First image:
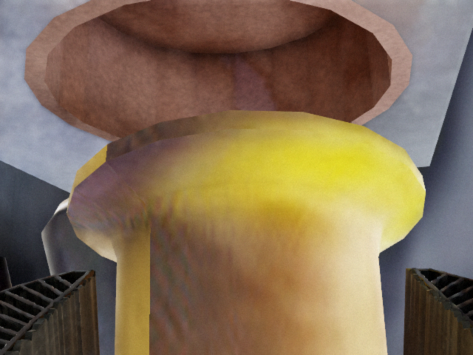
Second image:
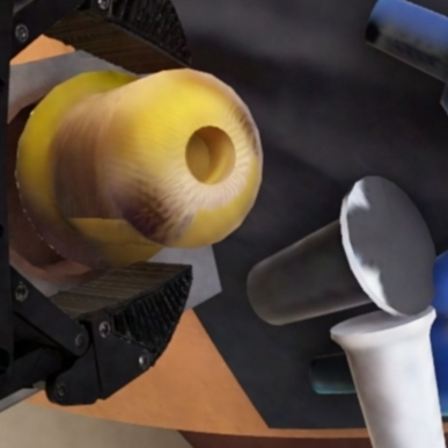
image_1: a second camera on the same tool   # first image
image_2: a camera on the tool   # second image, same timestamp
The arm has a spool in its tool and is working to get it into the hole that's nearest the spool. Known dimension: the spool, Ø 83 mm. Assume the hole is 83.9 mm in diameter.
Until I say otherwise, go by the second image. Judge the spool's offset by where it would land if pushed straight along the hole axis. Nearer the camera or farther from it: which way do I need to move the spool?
Nearer the camera.
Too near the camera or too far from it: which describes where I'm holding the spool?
Too far from it.
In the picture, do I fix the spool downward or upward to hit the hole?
Fix it downward in the picture.
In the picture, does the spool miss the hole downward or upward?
It misses upward in the picture.
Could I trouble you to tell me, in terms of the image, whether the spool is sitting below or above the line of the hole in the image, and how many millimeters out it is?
Above, 6 mm
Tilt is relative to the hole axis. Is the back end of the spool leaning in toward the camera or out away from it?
toward
